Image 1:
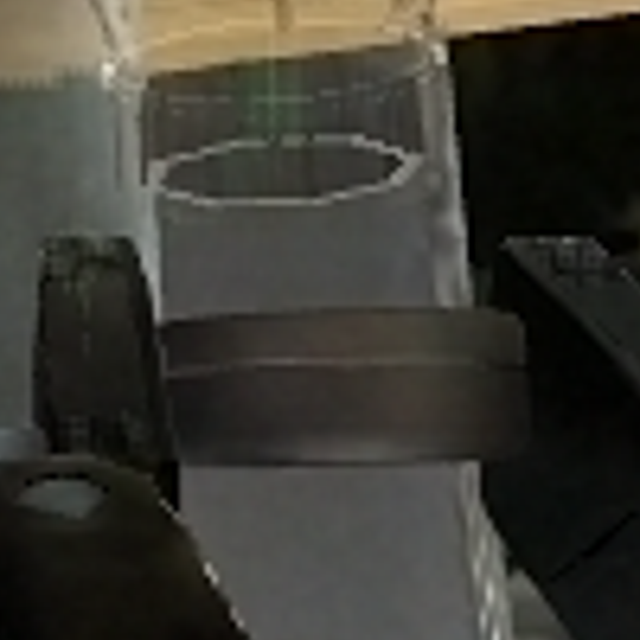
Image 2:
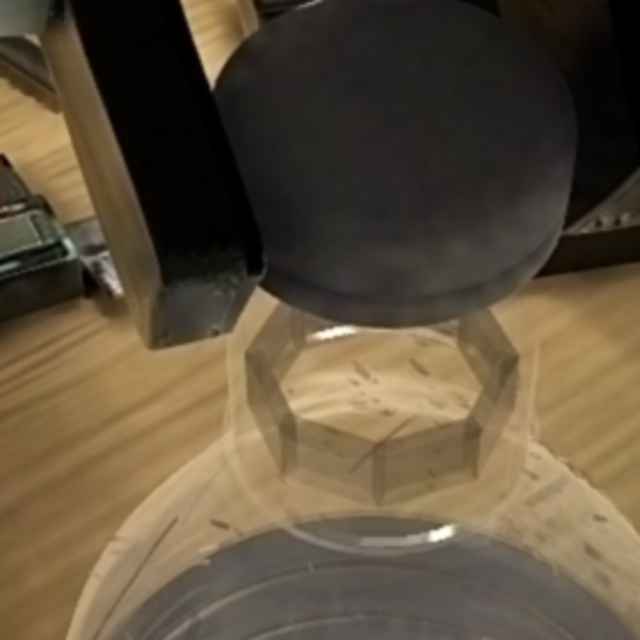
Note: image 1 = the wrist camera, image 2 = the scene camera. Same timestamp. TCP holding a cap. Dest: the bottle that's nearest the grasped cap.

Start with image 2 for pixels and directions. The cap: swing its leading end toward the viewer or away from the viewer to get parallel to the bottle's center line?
toward
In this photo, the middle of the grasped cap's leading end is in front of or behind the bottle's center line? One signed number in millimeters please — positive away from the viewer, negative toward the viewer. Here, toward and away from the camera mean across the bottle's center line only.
5
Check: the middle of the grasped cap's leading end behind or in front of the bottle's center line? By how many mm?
5 mm behind
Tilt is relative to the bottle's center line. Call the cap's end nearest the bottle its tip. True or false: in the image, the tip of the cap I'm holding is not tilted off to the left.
False
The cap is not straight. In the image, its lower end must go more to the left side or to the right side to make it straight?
right
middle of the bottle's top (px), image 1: (280,173)
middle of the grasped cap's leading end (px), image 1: (328,323)
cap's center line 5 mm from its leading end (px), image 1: (333,395)
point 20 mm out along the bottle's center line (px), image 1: (303,449)
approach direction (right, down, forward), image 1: [-0.02, -0.93, 0.36]
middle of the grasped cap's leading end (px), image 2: (384,196)
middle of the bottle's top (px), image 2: (381,354)
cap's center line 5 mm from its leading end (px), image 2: (388,147)
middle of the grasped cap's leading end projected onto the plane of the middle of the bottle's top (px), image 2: (382,313)
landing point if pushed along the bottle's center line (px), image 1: (313,158)
